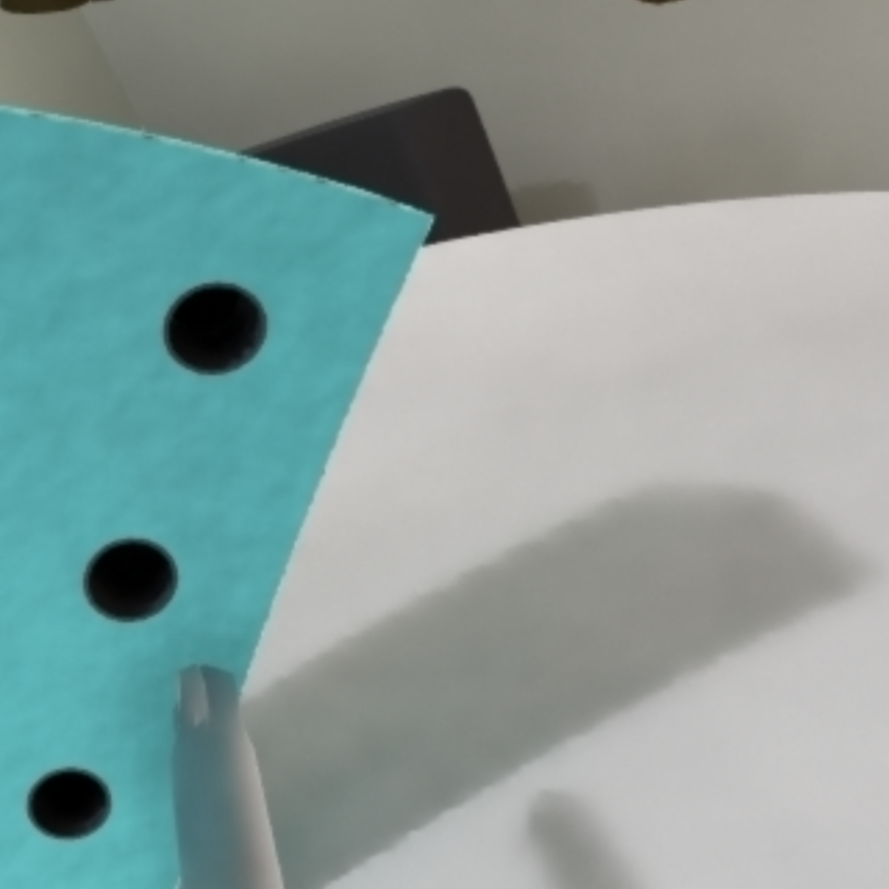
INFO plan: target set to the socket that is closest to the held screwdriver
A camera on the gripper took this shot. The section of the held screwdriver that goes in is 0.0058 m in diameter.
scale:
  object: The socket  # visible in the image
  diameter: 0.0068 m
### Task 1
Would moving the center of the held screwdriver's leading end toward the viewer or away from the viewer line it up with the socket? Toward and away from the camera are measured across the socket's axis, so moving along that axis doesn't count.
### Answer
toward
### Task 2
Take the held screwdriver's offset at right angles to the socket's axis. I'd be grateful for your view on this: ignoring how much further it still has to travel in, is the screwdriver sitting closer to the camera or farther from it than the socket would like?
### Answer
farther
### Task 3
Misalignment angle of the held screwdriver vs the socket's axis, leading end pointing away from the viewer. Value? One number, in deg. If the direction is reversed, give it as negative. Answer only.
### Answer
1.2
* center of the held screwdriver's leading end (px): (199, 670)
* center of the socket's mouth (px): (130, 580)
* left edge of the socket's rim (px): (88, 586)
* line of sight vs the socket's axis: 20.3 deg
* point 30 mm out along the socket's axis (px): (136, 744)
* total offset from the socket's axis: 7.3 mm
